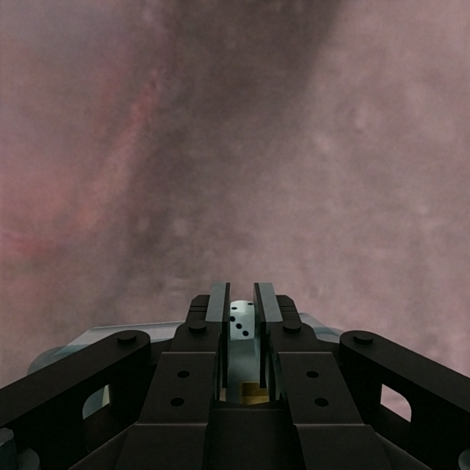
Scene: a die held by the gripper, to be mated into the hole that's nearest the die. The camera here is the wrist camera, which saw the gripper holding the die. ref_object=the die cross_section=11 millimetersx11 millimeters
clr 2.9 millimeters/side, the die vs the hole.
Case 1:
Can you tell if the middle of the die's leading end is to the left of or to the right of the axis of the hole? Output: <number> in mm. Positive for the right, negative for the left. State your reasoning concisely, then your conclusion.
Leading end at x=242, y=332, hole at x=262, y=395
Gap along the axis ≈ 27.8 mm
Pushed straight in, it lands at x=241, y=395
Its miss has a component of 21.2 px to the left
Scale that way ≈ 2.51 px/mm
Offset = 21.2 / 2.51 = 8.4 mm
Answer: -8.4
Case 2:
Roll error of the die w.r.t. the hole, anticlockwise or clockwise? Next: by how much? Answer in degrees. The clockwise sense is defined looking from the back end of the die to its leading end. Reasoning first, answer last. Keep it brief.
Across its leading end, its midline runs from x=228, y=330 to x=256, y=334
Matched to the hole, that would run from x=228, y=332 to x=256, y=332
So it's rolled about 16° clockwise
Answer: Clockwise, 16 deg
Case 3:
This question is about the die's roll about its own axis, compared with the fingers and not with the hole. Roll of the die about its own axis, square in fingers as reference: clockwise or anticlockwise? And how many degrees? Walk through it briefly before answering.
Across its leading end, its midline runs from x=228, y=330 to x=256, y=334
Square in the fingers, that would run from x=228, y=332 to x=256, y=332
So it's rolled about 14° clockwise
Answer: Clockwise, 14 deg
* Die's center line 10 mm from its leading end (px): x=242, y=308
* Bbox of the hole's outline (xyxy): [240, 382, 286, 410]
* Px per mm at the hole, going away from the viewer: 1.6
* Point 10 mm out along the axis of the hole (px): x=263, y=373
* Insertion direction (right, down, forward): [-0.01, 0.96, 0.27]
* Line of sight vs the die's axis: 61 deg
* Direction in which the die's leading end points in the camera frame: [0.00, 0.96, 0.27]
